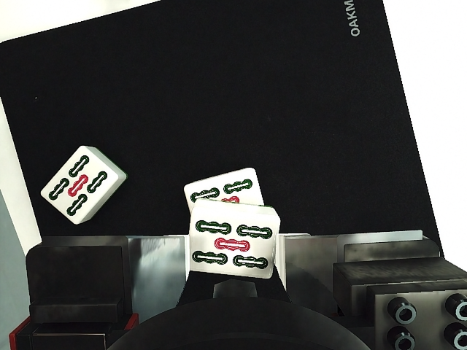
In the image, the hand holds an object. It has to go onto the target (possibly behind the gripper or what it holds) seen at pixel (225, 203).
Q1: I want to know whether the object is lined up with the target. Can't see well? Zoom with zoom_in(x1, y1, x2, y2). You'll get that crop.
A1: zoom_in(100, 100, 310, 310)
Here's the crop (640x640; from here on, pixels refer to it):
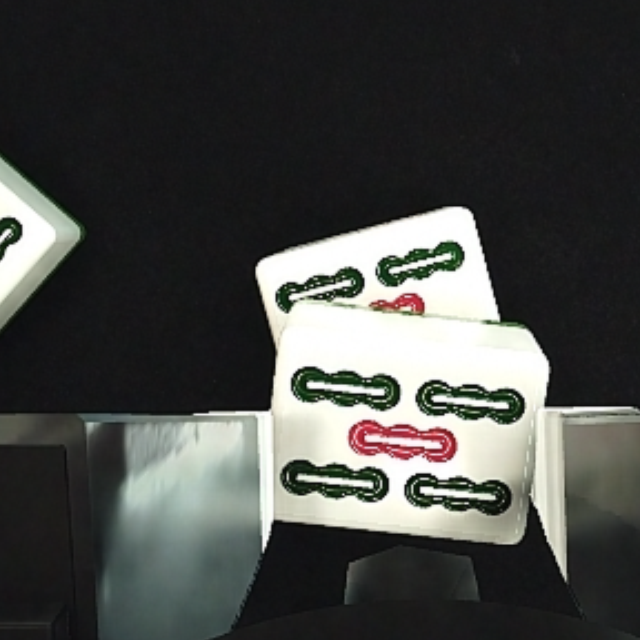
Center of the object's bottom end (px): [402, 396]
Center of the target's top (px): [383, 314]
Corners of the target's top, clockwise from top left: [254, 258], [472, 206], [511, 369], [294, 422]
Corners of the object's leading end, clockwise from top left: [292, 295], [532, 323], [507, 493], [273, 468]
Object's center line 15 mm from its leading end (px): [403, 426]
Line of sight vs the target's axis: 7°
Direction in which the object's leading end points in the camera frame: [-0.02, -0.15, 0.99]

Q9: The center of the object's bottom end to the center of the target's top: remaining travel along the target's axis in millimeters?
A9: Unclear when looking along the axis: about 3 to 22 mm. A side view would help.
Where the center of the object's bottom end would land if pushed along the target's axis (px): [401, 386]
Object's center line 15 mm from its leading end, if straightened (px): [402, 415]

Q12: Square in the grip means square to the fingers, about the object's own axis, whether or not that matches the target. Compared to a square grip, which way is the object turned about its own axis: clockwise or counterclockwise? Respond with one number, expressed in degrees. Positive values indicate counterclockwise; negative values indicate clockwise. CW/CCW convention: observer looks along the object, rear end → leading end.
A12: -7

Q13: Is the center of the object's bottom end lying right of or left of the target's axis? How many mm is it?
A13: Right, 3.6 mm

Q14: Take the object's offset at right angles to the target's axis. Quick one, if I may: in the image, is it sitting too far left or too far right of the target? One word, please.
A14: right

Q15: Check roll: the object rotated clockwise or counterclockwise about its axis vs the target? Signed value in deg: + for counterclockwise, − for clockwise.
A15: -20

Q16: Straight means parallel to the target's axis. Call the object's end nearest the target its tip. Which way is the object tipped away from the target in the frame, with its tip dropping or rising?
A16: rising

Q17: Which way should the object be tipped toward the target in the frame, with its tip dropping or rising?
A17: dropping

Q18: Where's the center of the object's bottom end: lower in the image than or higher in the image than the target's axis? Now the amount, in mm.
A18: Lower, 14.1 mm

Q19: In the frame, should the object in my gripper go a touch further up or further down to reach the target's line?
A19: up
